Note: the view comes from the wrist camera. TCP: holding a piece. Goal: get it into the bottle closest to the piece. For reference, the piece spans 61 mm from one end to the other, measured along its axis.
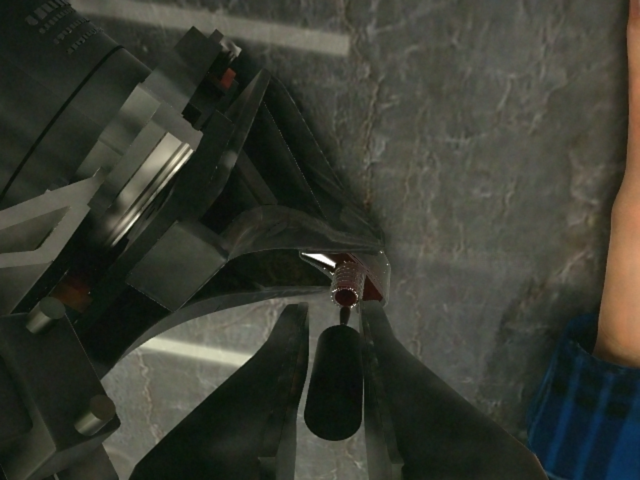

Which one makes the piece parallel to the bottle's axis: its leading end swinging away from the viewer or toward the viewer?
Toward

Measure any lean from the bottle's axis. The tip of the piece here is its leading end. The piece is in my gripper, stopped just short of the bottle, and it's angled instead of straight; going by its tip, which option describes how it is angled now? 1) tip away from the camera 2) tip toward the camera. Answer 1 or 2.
1

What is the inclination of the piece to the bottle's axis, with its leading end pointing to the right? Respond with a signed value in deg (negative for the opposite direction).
0

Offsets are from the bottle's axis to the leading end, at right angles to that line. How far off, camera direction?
4.6 mm too far from the camera.

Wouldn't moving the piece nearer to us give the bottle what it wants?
Yes

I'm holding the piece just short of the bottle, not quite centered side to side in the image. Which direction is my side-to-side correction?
Leftward.

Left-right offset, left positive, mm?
-0.6 mm

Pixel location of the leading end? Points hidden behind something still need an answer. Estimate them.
(345, 309)

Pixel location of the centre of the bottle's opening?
(345, 297)

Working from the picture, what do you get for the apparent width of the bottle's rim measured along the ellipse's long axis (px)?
21

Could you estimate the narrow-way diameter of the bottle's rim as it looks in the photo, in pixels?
17

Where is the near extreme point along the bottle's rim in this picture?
(346, 289)

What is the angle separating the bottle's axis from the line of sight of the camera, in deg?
36

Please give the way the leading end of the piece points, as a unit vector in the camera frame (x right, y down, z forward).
[0.09, -0.34, 0.94]

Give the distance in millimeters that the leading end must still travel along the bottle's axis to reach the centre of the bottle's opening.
1.0 mm

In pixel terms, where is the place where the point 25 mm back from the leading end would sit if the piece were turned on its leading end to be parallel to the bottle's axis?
(339, 357)

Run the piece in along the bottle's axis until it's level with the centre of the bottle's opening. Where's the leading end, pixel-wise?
(345, 308)
